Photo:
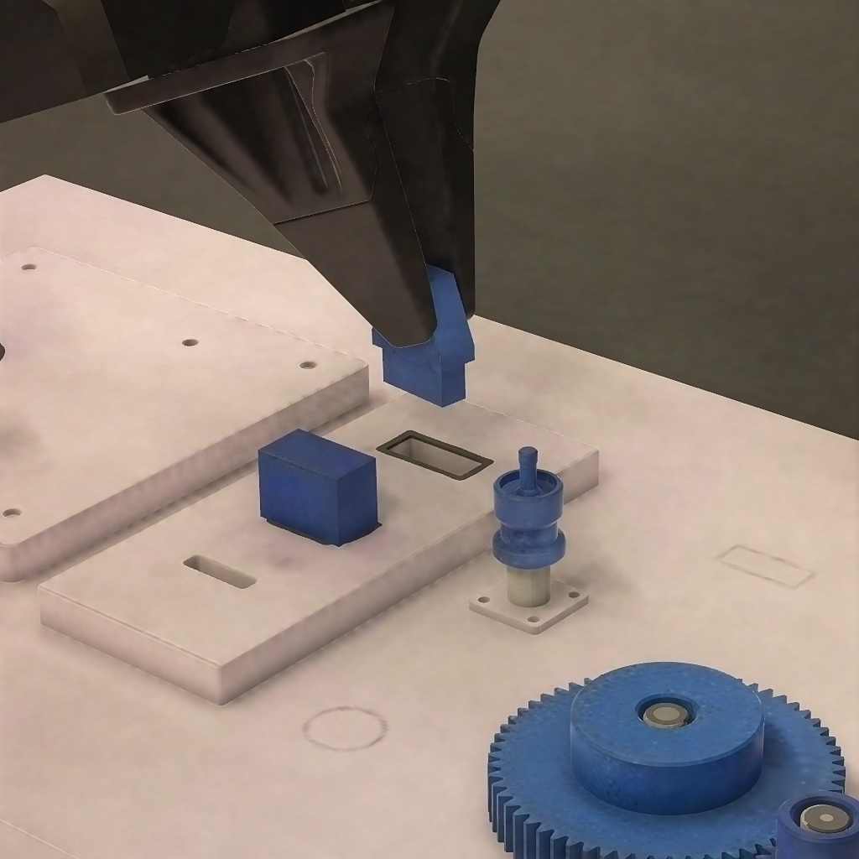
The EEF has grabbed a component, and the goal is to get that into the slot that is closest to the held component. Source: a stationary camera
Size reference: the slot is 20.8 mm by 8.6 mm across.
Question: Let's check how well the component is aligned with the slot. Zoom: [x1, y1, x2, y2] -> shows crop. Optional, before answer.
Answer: [340, 340, 520, 520]
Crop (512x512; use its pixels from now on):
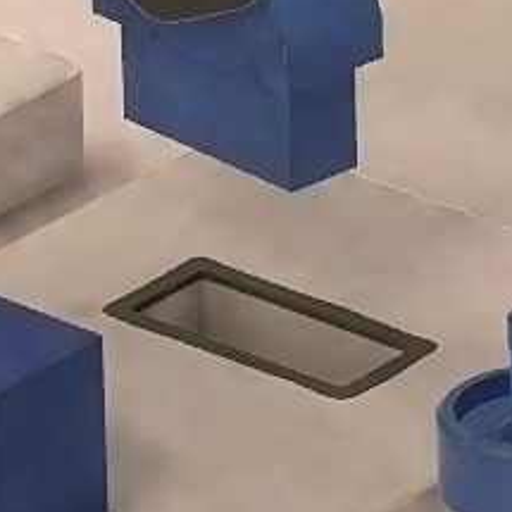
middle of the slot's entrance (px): (271, 327)
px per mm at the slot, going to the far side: 6.1
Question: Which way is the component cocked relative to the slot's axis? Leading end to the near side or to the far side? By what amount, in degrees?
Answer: near side, 1 degree
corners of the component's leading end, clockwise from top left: (123, 118), (189, 92), (358, 167), (292, 194)
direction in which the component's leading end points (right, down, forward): [0.02, 0.90, 0.43]
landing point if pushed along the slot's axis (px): (243, 316)
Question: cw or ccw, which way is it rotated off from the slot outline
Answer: cw
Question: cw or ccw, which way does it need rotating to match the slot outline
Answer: ccw
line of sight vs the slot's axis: 63 degrees
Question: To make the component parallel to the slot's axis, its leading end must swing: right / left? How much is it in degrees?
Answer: 0 degrees
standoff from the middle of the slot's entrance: 14.3 mm
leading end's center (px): (240, 142)
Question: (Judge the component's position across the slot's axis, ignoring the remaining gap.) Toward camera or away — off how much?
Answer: 2.0 mm away from the camera.
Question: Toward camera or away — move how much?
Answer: 2.0 mm toward the camera.
